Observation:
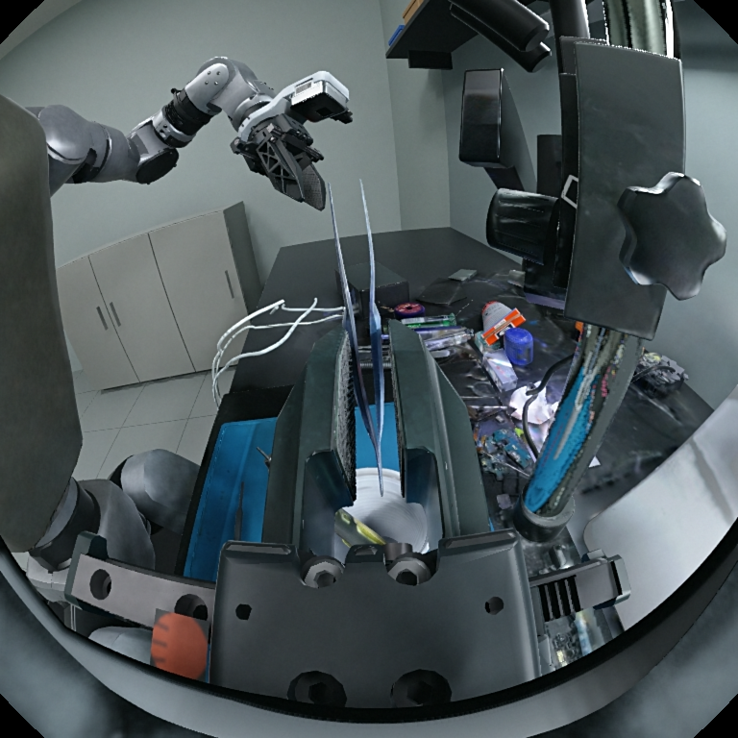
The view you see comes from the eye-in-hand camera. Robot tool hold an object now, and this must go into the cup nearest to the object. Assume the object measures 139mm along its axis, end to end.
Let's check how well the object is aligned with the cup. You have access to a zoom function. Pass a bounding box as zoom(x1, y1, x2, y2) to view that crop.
zoom(240, 400, 540, 700)
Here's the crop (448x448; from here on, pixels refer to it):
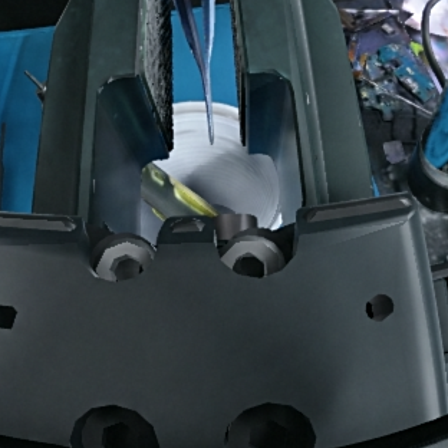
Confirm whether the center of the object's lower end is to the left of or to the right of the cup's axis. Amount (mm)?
9.6 mm right
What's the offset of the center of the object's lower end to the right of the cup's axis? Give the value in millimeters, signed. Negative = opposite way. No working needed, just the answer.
9.6
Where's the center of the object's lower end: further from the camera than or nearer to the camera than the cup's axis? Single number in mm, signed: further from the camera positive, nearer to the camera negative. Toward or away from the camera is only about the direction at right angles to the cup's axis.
8.3
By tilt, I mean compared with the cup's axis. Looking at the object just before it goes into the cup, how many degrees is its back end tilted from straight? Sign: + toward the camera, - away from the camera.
+4.0°
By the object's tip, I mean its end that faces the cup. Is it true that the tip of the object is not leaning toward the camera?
Yes
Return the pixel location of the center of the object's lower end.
(212, 135)
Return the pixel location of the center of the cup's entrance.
(190, 178)
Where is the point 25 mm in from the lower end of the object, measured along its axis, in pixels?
(207, 92)
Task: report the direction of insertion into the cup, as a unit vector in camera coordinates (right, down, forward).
[0.09, 0.82, 0.56]
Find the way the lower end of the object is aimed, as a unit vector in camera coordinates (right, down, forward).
[0.09, 0.78, 0.62]
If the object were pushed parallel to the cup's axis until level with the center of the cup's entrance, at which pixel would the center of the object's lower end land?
(214, 154)
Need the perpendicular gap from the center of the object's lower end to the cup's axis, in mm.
12.7
